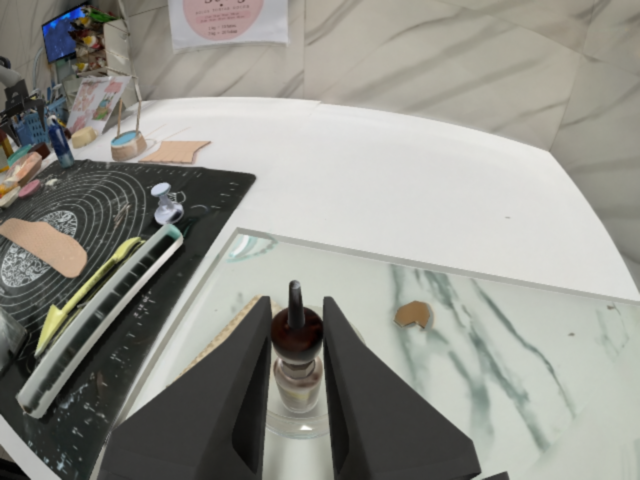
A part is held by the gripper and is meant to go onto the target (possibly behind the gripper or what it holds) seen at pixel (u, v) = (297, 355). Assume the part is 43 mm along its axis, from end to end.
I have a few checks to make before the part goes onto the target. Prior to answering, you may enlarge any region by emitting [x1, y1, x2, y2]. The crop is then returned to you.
[230, 250, 380, 400]
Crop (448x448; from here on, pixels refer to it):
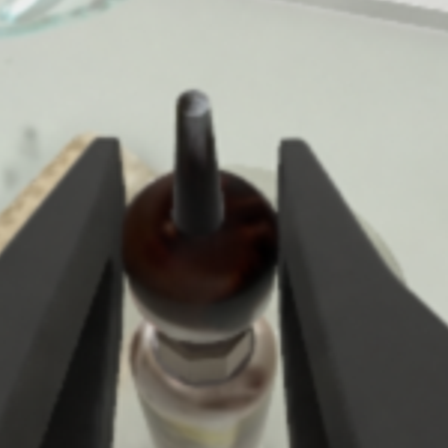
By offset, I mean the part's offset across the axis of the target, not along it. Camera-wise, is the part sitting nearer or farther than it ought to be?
nearer
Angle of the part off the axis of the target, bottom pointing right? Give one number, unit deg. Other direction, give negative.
0
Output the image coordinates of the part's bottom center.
(201, 278)
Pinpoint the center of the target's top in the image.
(202, 315)
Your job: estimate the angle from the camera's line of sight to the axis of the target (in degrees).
23
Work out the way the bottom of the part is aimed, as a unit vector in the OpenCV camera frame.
[-0.04, 0.70, 0.71]
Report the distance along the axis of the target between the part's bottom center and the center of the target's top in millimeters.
17.1 mm
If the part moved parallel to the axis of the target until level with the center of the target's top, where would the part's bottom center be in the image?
(204, 324)
